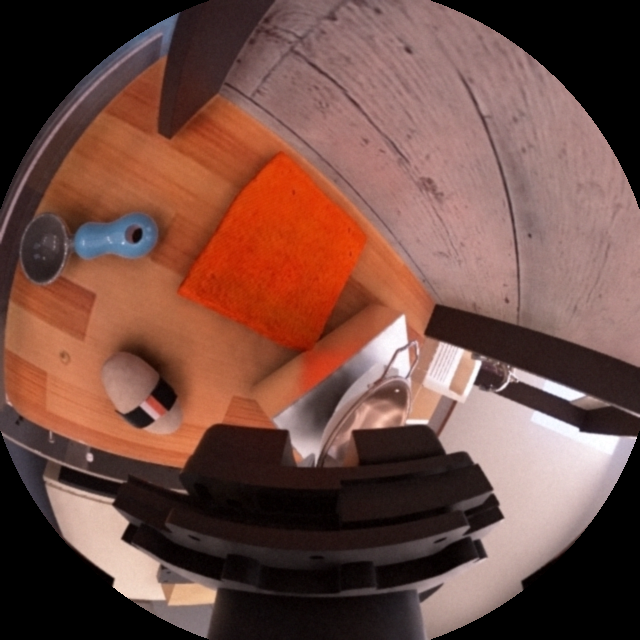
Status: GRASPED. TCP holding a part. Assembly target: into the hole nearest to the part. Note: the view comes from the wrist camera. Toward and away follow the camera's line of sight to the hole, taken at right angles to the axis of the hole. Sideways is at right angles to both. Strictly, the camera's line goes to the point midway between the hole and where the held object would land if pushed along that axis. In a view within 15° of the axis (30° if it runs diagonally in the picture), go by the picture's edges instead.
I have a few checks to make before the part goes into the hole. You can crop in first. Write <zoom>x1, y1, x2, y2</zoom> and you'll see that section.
<zoom>190, 250, 470, 530</zoom>
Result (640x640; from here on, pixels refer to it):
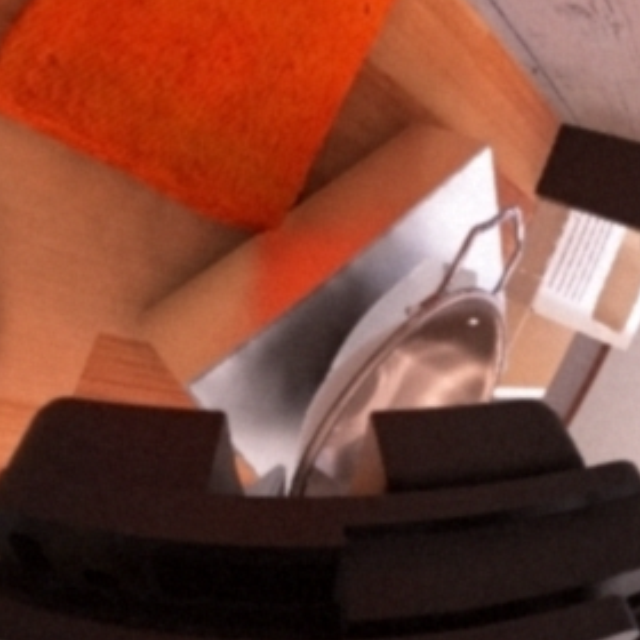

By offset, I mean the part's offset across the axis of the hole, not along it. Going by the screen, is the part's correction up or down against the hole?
The correction is up on the screen.

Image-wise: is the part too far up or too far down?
Too far down

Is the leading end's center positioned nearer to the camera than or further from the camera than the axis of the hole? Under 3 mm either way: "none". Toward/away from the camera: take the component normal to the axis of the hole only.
nearer

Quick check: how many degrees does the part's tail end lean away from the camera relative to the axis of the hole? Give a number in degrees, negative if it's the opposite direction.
1

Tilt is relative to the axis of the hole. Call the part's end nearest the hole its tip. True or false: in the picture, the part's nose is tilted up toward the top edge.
False

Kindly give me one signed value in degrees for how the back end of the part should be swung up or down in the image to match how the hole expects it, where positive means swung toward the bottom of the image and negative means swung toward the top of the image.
+4°

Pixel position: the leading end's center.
[351, 394]

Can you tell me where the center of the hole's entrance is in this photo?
[406, 366]

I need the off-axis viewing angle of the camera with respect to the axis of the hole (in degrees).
60°

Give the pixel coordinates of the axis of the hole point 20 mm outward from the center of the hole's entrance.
[444, 391]

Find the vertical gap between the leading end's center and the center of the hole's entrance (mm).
4 mm

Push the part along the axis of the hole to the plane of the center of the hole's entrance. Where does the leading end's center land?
[344, 389]

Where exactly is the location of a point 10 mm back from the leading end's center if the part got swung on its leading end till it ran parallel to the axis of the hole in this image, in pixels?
[370, 410]

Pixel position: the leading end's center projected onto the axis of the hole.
[413, 370]
